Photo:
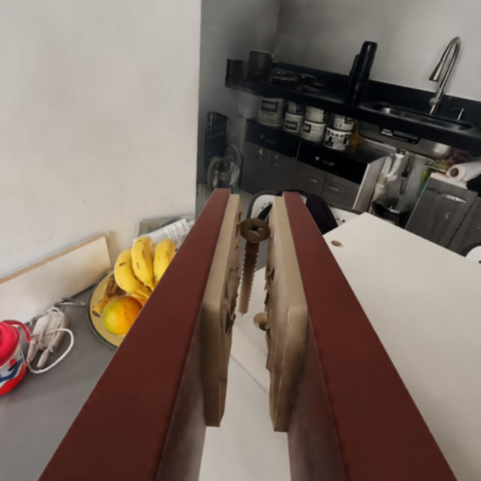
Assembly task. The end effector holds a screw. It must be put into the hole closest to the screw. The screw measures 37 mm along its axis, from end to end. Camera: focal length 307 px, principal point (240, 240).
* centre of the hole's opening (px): (265, 321)
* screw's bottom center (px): (241, 317)
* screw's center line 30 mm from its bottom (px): (252, 249)
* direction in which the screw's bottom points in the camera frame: [-0.08, 0.71, 0.70]
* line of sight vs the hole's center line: 43°
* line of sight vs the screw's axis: 31°
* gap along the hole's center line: 3.7 mm
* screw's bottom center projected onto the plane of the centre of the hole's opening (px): (240, 325)

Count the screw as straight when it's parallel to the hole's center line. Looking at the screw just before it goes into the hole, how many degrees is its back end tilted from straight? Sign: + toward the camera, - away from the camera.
+11°

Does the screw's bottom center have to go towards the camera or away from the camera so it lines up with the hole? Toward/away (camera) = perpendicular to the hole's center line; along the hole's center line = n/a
away

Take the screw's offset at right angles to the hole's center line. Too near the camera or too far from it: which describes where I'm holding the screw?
Too near the camera.

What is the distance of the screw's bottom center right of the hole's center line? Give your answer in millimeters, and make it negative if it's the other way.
-7.4

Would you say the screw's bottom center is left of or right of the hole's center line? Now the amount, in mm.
left, 7.4 mm
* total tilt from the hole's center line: 11°
